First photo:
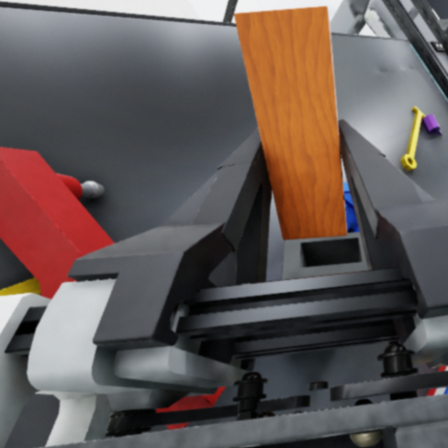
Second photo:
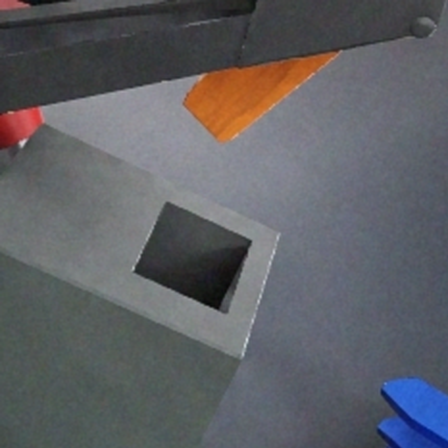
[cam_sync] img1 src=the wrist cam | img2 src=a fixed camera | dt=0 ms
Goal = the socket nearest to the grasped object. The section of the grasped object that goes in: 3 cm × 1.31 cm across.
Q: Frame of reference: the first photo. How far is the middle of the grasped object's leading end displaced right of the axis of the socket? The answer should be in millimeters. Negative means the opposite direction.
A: -5.9

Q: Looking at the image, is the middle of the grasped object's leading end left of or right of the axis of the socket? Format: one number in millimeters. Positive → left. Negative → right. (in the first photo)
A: 5.9

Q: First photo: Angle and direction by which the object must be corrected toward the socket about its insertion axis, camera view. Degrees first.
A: 3.0° counterclockwise

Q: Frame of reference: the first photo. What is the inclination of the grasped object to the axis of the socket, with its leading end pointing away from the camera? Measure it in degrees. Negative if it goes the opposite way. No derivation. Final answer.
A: -21.3

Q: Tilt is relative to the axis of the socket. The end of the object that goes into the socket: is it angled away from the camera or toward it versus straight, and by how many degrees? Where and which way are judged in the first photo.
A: Toward the camera, 21.3°

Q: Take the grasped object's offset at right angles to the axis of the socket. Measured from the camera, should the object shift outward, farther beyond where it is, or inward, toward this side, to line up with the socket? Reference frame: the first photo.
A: Outward
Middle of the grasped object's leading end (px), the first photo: (316, 233)
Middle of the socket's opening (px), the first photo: (330, 252)
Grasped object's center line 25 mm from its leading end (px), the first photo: (309, 184)
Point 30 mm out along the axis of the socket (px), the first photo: (325, 215)
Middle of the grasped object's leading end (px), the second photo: (216, 101)
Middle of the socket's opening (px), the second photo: (195, 255)
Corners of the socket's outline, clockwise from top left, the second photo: (165, 200), (252, 240), (227, 315), (131, 271)
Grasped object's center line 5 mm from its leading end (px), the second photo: (236, 83)
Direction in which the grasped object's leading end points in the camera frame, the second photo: [-0.75, 0.62, 0.25]
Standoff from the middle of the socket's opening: 26.1 mm
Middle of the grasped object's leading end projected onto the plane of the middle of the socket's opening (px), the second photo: (158, 225)
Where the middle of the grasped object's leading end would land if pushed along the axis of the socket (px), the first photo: (321, 264)
